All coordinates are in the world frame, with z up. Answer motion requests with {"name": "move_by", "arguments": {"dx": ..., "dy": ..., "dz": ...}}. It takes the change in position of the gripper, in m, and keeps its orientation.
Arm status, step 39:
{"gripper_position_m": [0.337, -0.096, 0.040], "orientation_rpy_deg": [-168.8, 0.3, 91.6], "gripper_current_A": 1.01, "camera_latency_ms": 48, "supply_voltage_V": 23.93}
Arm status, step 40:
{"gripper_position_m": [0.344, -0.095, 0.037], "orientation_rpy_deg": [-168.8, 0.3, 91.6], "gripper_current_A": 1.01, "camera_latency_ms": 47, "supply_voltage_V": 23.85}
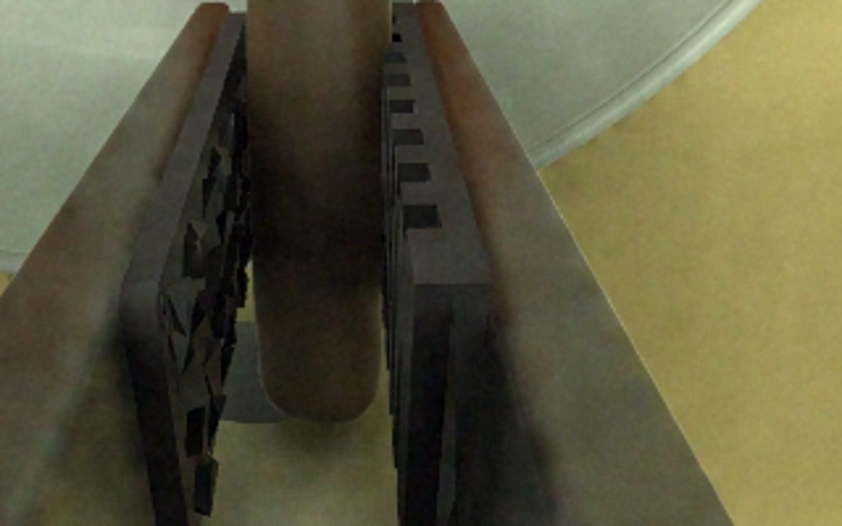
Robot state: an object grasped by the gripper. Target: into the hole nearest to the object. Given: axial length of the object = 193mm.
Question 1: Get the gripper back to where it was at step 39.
{"name": "move_by", "arguments": {"dx": -0.007, "dy": -0.001, "dz": 0.003}}
